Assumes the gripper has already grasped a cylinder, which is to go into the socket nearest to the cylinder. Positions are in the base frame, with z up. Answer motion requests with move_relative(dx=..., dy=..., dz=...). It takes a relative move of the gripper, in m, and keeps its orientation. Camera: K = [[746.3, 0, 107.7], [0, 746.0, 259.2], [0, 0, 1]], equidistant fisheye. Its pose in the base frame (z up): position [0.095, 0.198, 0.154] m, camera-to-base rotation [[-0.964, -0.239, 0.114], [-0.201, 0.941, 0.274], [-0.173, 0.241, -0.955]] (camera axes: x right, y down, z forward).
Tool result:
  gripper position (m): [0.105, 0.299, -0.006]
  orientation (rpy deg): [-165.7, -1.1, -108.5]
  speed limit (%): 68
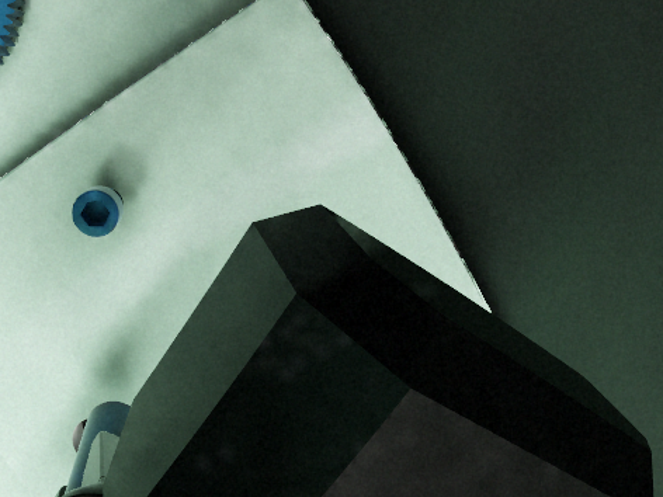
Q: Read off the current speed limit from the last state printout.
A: 68%
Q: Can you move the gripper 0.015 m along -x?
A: move_relative(dx=-0.015, dy=0.000, dz=0.000)
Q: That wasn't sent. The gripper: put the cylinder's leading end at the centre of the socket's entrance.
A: move_relative(dx=0.004, dy=0.014, dz=-0.014)
